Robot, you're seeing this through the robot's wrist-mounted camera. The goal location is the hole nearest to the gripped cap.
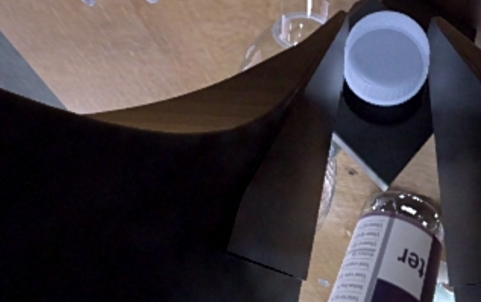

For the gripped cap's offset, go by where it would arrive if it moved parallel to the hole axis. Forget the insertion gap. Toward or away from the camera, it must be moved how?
Toward the camera
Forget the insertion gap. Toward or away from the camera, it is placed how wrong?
Too far away from the camera
